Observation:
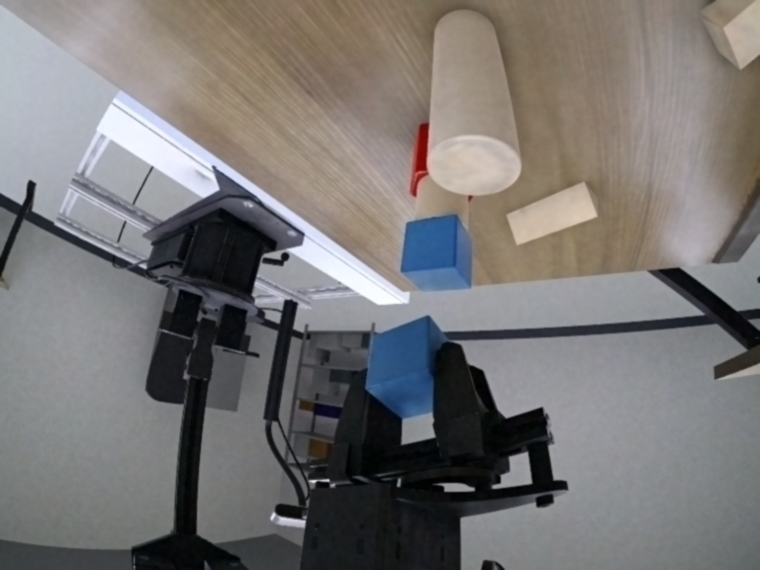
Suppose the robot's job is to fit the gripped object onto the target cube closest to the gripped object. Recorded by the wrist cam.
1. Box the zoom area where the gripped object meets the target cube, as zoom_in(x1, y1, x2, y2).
zoom_in(320, 220, 520, 420)
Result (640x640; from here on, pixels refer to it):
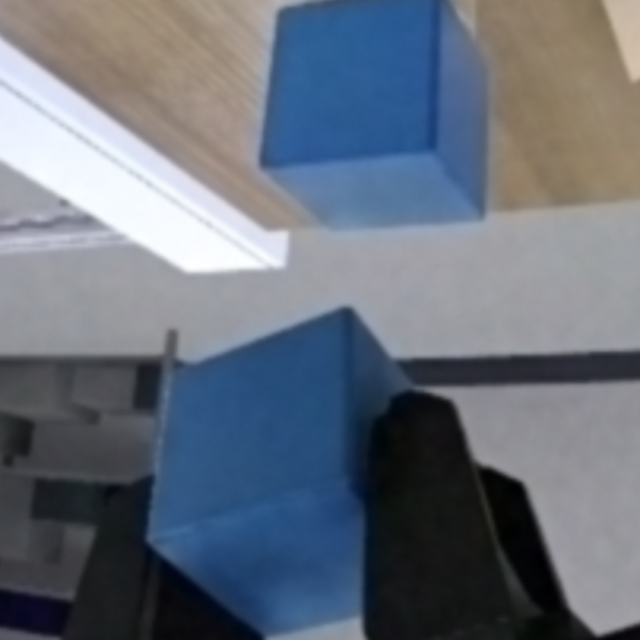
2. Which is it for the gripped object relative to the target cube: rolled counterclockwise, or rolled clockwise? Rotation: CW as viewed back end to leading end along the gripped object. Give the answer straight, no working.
counterclockwise
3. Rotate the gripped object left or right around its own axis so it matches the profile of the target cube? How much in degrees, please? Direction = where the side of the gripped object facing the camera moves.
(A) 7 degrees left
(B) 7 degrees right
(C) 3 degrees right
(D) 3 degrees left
B
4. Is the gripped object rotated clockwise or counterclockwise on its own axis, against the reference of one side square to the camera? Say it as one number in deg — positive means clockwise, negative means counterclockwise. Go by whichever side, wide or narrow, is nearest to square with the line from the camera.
-30
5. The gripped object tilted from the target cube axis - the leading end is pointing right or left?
left
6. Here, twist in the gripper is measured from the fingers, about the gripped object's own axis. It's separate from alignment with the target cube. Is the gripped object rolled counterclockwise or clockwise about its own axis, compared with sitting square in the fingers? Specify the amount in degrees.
3 degrees clockwise
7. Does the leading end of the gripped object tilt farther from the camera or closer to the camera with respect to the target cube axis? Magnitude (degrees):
29 degrees farther
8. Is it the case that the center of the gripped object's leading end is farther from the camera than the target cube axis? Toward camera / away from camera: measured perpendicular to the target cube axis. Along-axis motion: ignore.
no
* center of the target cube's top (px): (376, 196)
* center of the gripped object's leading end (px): (308, 400)
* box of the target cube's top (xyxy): [254, 151, 488, 233]
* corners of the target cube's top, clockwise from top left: (254, 168), (434, 151), (488, 222), (328, 233)
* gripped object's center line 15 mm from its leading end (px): (307, 485)
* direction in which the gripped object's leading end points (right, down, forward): [0.08, -0.65, 0.76]
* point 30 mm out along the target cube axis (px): (362, 386)
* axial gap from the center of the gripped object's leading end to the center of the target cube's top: 33.4 mm
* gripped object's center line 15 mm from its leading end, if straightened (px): (298, 503)
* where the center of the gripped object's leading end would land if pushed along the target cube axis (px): (328, 184)
